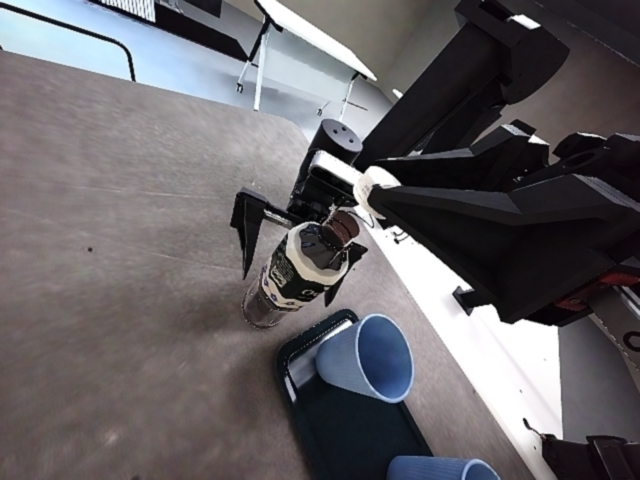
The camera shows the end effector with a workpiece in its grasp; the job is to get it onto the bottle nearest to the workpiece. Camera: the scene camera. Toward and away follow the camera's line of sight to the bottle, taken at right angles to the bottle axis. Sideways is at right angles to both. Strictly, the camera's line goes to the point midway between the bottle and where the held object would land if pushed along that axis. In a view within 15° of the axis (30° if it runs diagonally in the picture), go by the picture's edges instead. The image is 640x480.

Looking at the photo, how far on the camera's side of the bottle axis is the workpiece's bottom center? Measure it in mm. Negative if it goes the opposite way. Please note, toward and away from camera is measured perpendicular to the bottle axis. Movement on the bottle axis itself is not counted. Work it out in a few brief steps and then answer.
Bottom at (371,200), bottle at (346,223)
Gap along the axis ≈ 25.0 mm
Pushed straight on, it lands at (348,223)
Its miss has a component of 1.7 px farther from the camera
Scale that way ≈ 0.82 px/mm
Offset = 1.7 / 0.82 = 2.1 mm
Answer: -2.1
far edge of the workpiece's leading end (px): (378,193)
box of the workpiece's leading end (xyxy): [352, 183, 390, 219]
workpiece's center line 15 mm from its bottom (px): (388,183)
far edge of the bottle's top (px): (353,216)
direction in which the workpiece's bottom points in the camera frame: [-0.48, 0.54, 0.69]
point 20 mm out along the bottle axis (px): (364,205)
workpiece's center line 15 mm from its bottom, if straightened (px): (389,183)
